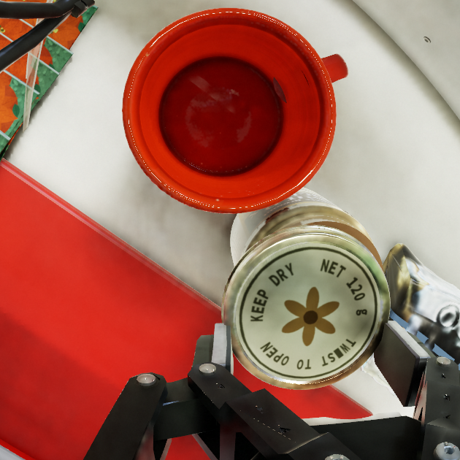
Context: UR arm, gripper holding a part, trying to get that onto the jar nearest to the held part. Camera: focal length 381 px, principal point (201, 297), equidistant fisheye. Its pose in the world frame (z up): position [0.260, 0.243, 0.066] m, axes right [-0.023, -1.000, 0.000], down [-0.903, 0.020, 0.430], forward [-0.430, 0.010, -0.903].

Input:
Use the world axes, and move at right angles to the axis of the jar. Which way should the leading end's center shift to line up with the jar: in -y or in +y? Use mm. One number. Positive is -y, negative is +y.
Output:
10.8

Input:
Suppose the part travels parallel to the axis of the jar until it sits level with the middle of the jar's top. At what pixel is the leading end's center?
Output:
(298, 293)

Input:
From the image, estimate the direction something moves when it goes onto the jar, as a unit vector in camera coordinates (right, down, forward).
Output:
[0.00, -0.43, 0.90]

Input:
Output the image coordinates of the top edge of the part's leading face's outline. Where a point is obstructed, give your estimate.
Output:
(314, 224)

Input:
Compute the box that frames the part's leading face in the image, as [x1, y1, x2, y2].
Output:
[221, 224, 385, 382]

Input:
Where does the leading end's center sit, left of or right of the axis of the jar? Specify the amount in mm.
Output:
Left, 10.7 mm

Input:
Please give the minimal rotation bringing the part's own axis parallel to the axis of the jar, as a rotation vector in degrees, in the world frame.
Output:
[3, -5, 0]

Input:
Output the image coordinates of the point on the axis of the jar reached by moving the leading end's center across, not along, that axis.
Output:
(330, 306)

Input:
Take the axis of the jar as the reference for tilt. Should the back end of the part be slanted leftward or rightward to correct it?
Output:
It should be slanted rightward.

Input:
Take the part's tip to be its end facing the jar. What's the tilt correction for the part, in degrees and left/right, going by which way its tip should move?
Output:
3° left

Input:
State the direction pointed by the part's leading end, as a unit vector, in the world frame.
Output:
[-0.09, -0.06, -0.99]

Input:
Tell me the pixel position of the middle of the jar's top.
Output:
(320, 290)

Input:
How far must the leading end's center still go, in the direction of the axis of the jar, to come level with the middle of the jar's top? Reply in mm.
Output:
16.6 mm

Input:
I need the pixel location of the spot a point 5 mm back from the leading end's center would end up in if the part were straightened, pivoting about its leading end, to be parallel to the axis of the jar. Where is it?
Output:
(309, 315)

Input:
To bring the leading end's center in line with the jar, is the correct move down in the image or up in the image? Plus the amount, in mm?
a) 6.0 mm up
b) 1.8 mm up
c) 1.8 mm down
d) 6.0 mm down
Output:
b

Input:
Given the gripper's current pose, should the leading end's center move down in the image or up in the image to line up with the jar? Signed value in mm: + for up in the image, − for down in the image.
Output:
1.8

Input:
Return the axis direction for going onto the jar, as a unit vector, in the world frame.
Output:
[0.00, 0.00, -1.00]

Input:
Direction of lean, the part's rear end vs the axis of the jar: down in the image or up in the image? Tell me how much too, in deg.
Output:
Up, 5 degrees

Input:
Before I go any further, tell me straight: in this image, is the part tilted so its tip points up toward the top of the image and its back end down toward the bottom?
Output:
No

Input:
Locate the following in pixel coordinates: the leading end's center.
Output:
(306, 309)
